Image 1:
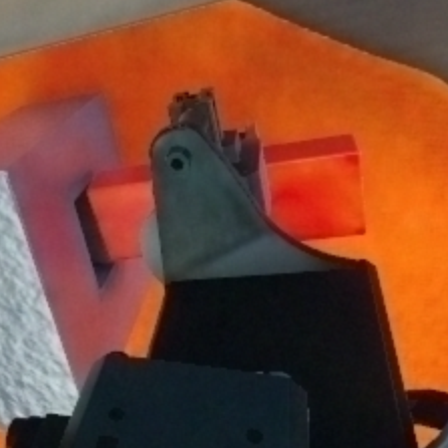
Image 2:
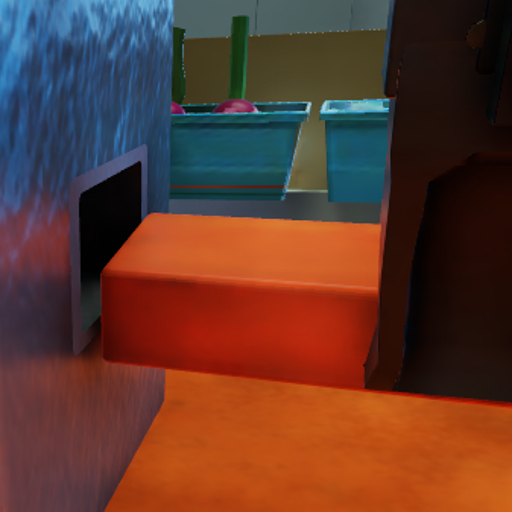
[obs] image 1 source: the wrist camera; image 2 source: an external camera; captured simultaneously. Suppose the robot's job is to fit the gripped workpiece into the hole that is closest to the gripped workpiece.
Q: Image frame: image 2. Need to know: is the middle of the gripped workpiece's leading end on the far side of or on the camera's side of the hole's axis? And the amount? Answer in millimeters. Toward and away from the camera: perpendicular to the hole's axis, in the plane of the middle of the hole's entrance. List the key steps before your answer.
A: Image 2: leading end at x=124, y=282, hole at x=114, y=239
Image 1: leading end at x=102, y=216, hole at x=95, y=234
Let g be the gap along the axis, d the offset away from image 2's camera, and s the offset downward in image 2
s ≈ 6.4 mm
In image 2 it looks 2.0 mm out along the axis: 0.97 g + 0.26 d - 0.01 s = 2.0
In image 1 it looks -6.1 mm across the axis (down is positive): -0.98 d - 0.2 s = -6.1
Solving: g = 0.8 mm, d = 4.9 mm
Final answer: far side, 4.9 mm

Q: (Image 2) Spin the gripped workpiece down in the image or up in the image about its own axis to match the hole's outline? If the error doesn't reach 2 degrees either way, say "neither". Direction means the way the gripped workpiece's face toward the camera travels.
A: up

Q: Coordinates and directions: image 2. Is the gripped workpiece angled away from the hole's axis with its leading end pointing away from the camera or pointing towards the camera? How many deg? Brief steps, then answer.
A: If it were straight, the gripped workpiece would be seen about 76° from end-on
It's seen about 76° from end-on
Its back end leans 76 - 76 = 0°
Final answer: 0 degrees

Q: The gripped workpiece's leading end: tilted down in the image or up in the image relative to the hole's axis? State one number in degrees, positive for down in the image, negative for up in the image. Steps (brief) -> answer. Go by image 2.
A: Leading end at x=124, y=282
30 mm back along its center line: x=326, y=298
If it were straight, that would be at x=327, y=293
The difference has a component of 5.2 px down in the image
At about 7.03 px/mm, that's 5.2 / 7.03 = 0.7 mm
Its back end leans asin(0.7 / 30) = 1° that way, so its leading end points up in the image
Final answer: -1

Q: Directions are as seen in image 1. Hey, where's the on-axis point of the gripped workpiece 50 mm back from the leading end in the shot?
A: x=243, y=198

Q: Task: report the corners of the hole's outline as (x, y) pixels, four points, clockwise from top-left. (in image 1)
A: x=92, y=179, x=115, y=262, x=99, y=291, x=73, y=201

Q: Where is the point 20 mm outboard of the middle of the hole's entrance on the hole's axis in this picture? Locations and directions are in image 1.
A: x=151, y=229

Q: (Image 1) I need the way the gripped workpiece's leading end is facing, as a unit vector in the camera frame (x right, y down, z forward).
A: [-0.95, 0.13, 0.27]

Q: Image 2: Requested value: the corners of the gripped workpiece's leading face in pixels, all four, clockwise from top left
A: x=147, y=211, x=145, y=292, x=99, y=364, x=97, y=269

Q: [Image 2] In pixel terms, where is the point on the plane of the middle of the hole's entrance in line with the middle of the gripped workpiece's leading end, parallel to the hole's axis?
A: x=120, y=282

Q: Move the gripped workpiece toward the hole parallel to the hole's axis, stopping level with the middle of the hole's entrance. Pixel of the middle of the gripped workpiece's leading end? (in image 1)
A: x=100, y=216

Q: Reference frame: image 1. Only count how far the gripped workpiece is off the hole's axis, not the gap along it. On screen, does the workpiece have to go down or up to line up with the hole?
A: Down

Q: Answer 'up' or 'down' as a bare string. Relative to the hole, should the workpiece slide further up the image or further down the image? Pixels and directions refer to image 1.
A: down
